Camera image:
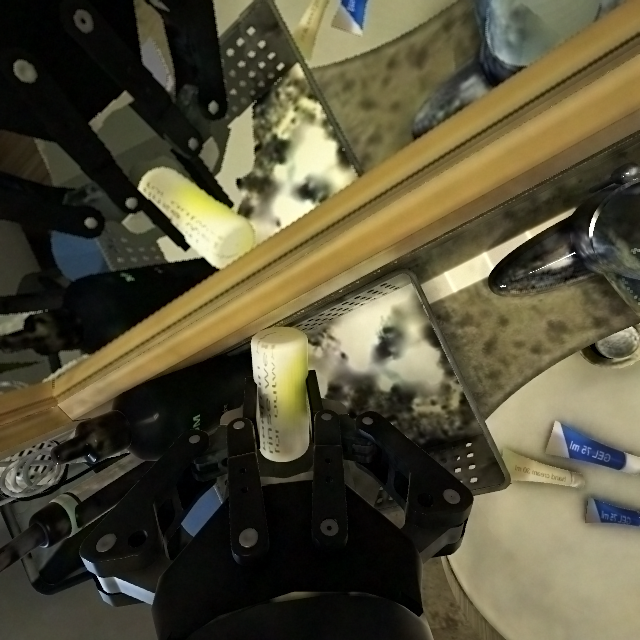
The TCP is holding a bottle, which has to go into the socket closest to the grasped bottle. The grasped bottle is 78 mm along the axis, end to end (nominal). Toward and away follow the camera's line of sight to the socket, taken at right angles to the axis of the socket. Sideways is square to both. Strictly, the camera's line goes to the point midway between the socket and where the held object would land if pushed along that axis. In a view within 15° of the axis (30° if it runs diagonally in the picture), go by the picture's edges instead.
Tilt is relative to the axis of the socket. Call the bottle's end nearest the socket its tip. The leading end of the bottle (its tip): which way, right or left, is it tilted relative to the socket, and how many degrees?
Left, 21°
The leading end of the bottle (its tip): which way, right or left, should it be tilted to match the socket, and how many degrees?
Right, 21°
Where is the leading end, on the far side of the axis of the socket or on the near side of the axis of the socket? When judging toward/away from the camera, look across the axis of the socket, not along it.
Near side
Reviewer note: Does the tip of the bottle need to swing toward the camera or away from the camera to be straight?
The tip needs to swing 13° toward the camera.
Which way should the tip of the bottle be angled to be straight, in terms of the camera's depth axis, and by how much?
Toward the camera, 13°
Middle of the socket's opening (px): x=294, y=462
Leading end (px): x=284, y=447
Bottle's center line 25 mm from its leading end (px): x=282, y=414
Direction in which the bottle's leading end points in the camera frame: [0.02, 0.93, 0.36]
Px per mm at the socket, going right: 1.6
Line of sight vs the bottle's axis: 49°
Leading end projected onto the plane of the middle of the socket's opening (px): x=295, y=464
